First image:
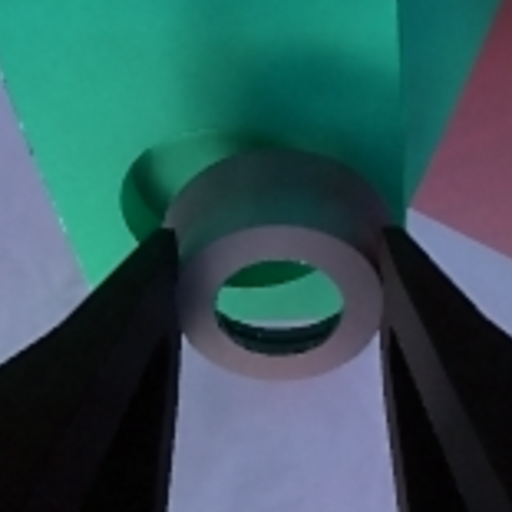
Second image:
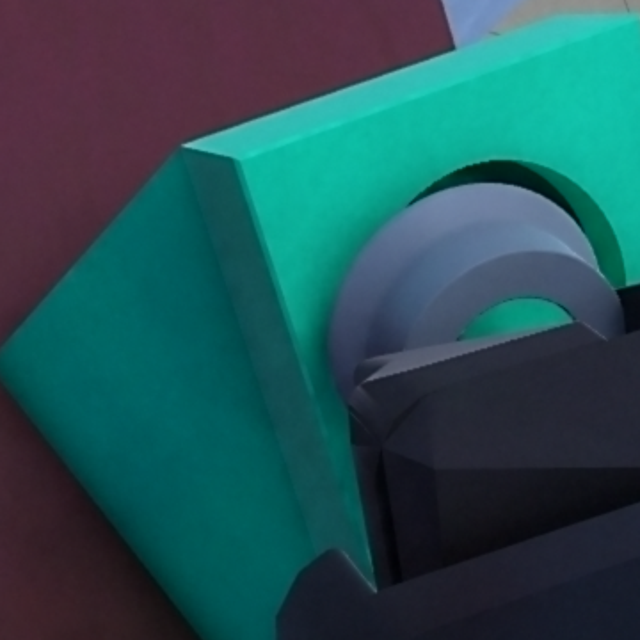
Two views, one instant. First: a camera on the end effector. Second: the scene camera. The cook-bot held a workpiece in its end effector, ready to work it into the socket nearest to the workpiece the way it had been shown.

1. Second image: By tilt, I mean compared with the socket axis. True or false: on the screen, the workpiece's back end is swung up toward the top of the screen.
False

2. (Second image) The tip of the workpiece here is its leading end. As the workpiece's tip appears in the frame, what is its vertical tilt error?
Tip tilted up

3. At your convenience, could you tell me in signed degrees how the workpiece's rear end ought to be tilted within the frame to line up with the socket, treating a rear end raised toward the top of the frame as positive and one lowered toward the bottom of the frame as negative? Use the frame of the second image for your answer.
+12.4°

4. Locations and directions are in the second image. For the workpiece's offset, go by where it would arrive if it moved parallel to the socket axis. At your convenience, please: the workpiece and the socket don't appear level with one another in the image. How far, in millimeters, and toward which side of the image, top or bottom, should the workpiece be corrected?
Toward the top, 3.8 mm

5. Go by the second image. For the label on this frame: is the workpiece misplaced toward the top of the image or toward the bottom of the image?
Bottom

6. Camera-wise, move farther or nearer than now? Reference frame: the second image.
Farther
